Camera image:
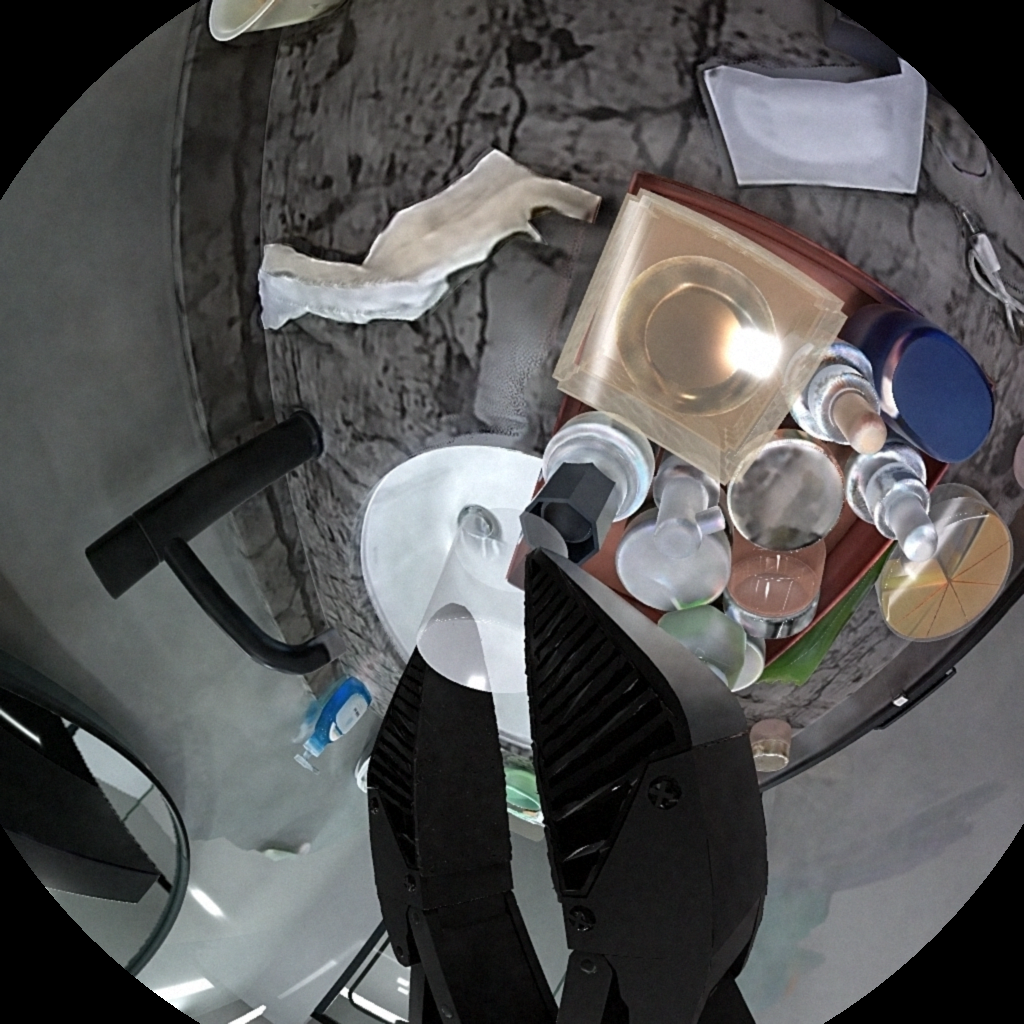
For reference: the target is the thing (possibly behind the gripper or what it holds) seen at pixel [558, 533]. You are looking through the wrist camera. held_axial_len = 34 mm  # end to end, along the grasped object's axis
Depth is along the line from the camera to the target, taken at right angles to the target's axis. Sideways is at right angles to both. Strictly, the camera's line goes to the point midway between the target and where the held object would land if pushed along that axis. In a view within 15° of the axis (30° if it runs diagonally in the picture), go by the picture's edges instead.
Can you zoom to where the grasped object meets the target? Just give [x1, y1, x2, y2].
[360, 430, 670, 740]
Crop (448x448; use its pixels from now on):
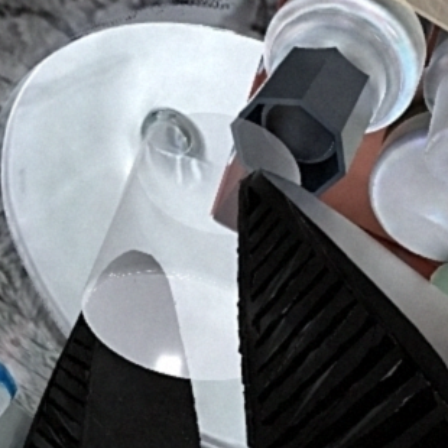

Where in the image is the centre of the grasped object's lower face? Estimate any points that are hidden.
(217, 179)

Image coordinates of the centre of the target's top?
(287, 149)

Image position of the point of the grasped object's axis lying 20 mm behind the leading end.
(197, 261)

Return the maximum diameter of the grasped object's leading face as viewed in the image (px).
166 px

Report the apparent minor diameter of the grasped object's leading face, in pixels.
118 px

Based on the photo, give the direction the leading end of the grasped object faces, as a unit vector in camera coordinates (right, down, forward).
[0.16, -0.61, 0.78]

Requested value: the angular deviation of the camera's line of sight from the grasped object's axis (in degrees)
44.8 degrees

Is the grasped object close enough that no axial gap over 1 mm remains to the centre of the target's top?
No

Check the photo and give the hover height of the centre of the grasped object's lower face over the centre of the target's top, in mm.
16 mm

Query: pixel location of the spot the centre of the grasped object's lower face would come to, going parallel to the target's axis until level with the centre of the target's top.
(250, 133)

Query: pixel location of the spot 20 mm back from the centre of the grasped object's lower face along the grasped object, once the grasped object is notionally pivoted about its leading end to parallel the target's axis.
(164, 250)

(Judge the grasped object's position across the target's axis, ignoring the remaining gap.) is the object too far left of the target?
yes

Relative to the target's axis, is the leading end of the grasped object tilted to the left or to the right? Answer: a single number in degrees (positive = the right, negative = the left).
-16.0

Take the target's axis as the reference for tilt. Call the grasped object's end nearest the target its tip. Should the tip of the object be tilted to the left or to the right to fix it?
The tip should be tilted to the right.
